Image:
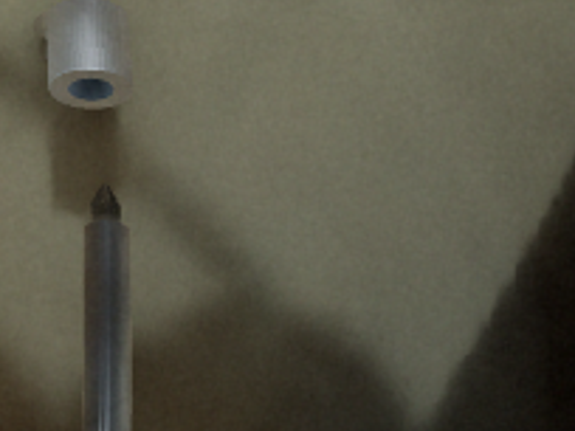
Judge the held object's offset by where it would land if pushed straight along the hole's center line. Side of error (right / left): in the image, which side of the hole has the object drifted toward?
Right

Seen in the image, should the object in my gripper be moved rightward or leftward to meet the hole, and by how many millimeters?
Leftward, 2.3 mm

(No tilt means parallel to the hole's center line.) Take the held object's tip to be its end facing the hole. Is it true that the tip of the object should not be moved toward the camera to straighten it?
No

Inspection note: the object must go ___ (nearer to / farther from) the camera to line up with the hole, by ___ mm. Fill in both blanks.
Farther from, 7.3 mm
